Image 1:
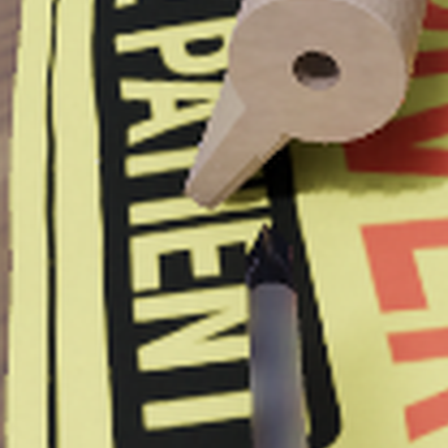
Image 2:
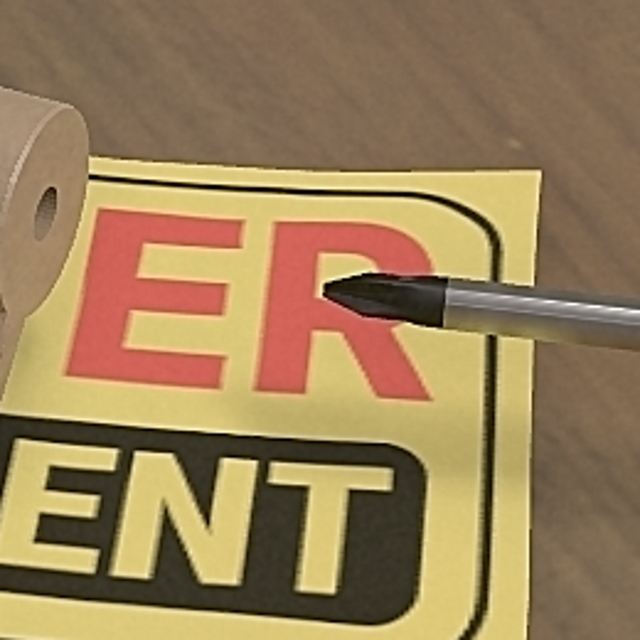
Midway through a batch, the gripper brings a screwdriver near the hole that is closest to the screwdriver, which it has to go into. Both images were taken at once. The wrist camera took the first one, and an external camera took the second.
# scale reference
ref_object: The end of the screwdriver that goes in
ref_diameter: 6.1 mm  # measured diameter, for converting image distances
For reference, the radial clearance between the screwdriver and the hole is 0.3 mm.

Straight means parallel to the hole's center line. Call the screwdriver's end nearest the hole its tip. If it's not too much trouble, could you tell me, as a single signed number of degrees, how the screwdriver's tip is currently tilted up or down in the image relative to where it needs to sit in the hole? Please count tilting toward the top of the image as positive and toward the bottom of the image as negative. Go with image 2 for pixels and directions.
-8.6°
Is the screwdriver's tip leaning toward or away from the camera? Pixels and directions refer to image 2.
It's leaning toward the camera.
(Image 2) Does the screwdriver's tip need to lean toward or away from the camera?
It needs to lean away from the camera.
